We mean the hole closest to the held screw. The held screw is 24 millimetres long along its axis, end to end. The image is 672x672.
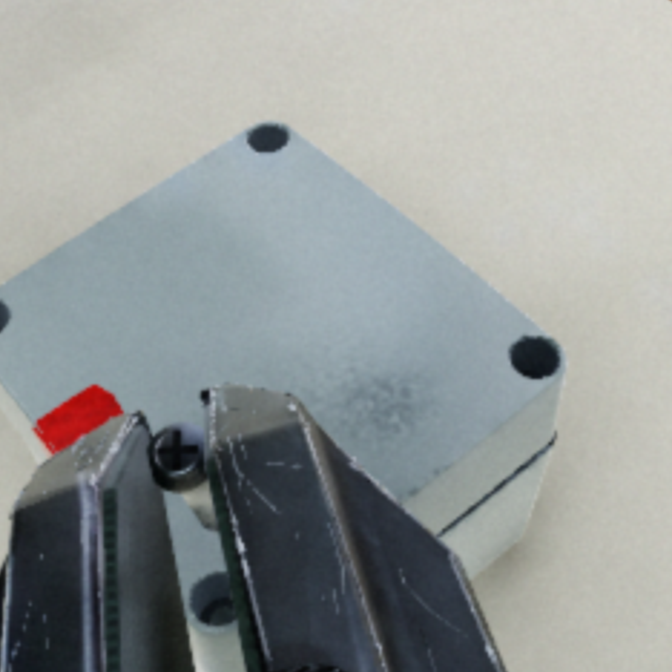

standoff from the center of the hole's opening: 26 mm
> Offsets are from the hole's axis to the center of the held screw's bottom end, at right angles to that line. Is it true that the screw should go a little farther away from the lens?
Yes
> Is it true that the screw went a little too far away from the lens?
No
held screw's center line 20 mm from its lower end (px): (185, 463)
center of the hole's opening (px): (218, 598)
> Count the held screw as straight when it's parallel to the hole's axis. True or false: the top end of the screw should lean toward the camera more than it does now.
False
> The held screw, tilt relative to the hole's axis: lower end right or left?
right
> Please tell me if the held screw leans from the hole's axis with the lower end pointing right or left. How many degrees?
right, 6°
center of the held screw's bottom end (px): (218, 517)
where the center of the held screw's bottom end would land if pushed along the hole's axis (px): (239, 599)
